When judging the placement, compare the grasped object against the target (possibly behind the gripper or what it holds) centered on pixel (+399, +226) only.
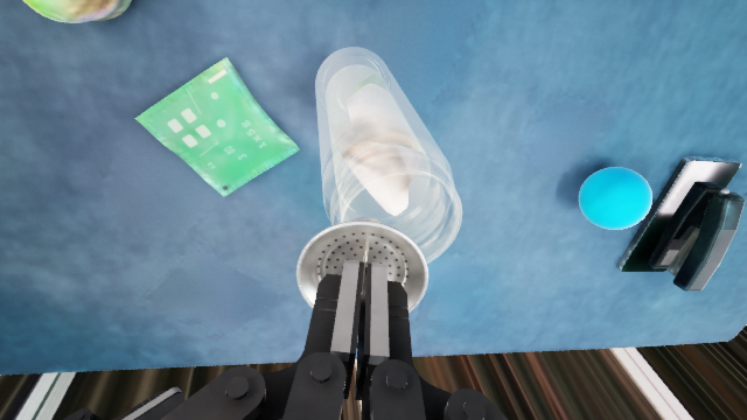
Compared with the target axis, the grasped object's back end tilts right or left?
left
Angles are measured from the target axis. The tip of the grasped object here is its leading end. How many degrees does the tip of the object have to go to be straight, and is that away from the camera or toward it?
8°, toward the camera
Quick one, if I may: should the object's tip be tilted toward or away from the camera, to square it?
Toward
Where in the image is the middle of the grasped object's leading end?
(365, 238)
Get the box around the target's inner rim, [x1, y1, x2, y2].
[342, 175, 455, 269]
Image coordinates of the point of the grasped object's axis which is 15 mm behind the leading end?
(363, 259)
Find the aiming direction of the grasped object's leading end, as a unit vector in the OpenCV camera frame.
[0.02, -0.47, 0.88]
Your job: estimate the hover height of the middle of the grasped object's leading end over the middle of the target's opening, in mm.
5 mm
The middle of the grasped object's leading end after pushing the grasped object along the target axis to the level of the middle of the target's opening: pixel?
(363, 231)
